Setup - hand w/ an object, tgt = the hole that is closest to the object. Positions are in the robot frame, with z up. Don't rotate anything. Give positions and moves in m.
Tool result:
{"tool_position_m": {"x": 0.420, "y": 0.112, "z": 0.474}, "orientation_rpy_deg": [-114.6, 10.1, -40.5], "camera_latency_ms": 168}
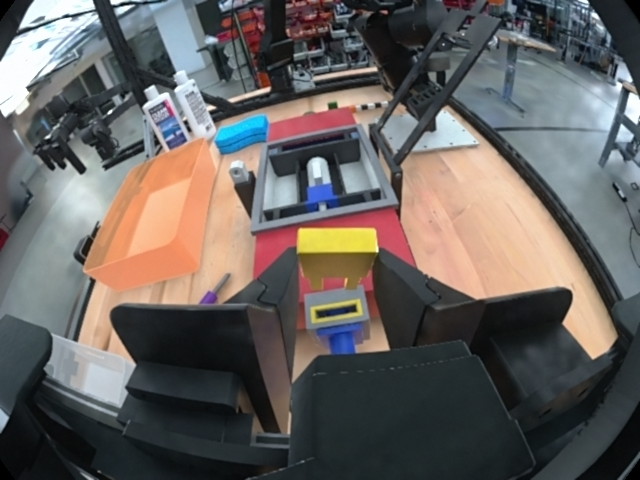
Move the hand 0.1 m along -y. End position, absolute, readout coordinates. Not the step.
{"x": 0.420, "y": 0.012, "z": 0.474}
